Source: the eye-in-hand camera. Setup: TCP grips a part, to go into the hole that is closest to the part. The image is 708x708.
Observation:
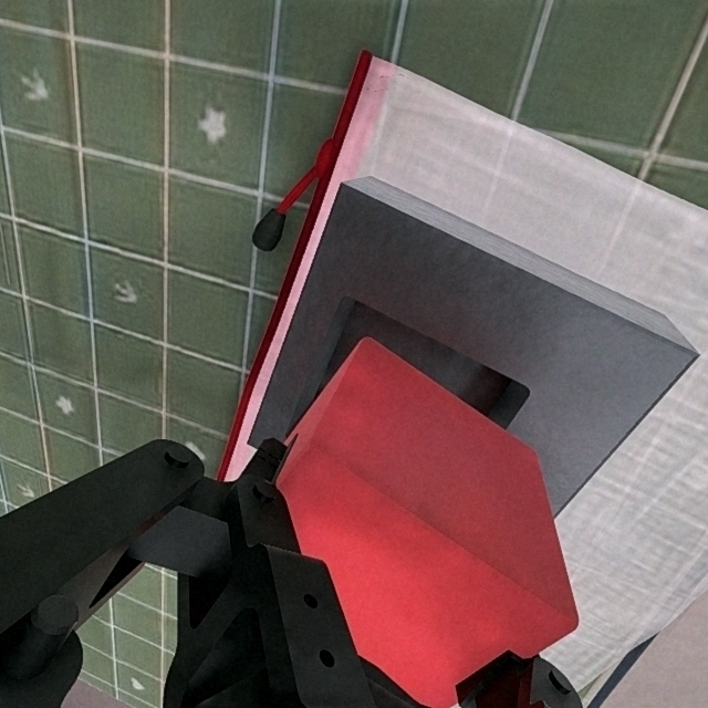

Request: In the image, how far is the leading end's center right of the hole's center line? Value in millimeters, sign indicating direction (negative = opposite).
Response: 5.8
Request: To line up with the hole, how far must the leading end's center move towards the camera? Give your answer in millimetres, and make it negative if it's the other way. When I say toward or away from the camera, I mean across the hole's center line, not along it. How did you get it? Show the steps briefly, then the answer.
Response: Leading end at (394, 457), hole at (394, 416)
Gap along the axis ≈ 20.3 mm
Pushed straight in, it lands at (405, 428)
Its miss has a component of 6.3 px farther from the camera
Scale that way ≈ 2.06 px/mm
Offset = 6.3 / 2.06 = 3.1 mm
Answer: 3.1
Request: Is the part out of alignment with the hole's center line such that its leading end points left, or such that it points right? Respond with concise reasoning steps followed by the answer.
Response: Leading end at (394, 457)
50 mm back along its center line: (372, 564)
If it were straight, that would be at (354, 560)
The difference has a component of 17.3 px right
At about 3.68 px/mm, that's 17.3 / 3.68 = 4.7 mm
Its rear end leans asin(4.7 / 50) = 5° that way, so its leading end points left
Answer: left
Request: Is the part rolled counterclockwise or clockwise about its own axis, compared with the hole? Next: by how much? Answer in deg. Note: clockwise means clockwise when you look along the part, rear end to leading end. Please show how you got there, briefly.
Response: Across its leading end, its midline runs from (313, 402) to (472, 509)
Matched to the hole, that would run from (306, 415) to (482, 498)
So it's rolled about 11° clockwise
Answer: 11 degrees clockwise
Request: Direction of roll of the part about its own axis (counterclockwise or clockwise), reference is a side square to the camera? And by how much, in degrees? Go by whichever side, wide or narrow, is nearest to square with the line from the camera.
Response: 25 degrees clockwise
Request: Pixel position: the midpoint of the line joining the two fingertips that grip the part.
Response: (379, 525)
